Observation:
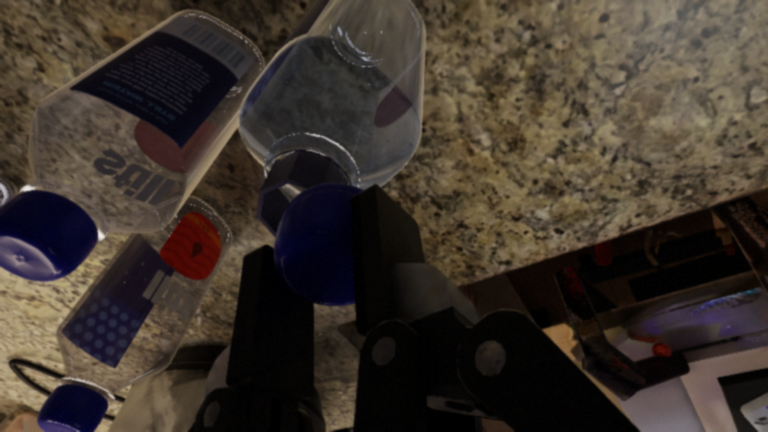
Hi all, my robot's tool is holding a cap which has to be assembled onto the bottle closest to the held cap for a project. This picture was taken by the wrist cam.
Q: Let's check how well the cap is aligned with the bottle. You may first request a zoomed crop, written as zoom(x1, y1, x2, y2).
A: zoom(190, 30, 480, 320)
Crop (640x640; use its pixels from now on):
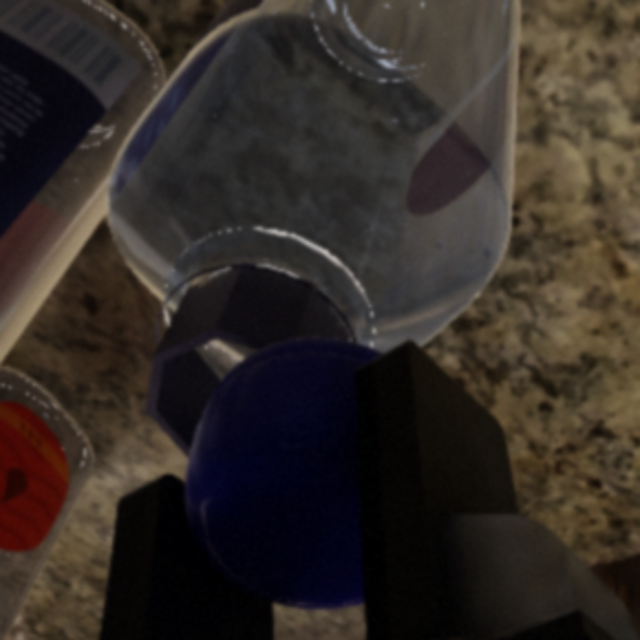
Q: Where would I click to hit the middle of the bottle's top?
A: [237, 408]
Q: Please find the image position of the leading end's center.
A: [327, 430]
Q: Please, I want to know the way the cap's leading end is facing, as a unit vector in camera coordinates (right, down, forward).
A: [0.04, -0.60, 0.80]
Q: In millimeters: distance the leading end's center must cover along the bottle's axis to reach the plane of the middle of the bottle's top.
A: 5 mm
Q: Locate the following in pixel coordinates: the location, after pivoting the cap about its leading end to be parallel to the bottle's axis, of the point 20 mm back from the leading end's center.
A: [299, 541]
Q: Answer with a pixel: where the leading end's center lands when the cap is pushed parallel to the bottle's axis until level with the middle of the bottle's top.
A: [333, 408]
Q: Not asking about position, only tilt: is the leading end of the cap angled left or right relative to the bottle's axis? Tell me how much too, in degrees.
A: Left, 2 deg
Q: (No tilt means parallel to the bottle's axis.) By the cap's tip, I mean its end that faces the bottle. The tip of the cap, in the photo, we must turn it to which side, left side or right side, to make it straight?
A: right
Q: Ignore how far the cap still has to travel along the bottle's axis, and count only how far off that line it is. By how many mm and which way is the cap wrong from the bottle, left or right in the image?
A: 12 mm right
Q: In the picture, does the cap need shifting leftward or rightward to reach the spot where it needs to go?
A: It needs shifting leftward.
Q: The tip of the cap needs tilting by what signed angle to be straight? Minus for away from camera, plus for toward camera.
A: +3°
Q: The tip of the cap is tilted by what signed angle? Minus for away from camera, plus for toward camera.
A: -3°
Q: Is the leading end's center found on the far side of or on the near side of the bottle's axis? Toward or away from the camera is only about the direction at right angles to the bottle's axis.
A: Near side
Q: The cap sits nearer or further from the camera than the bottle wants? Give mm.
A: Nearer, 5 mm.
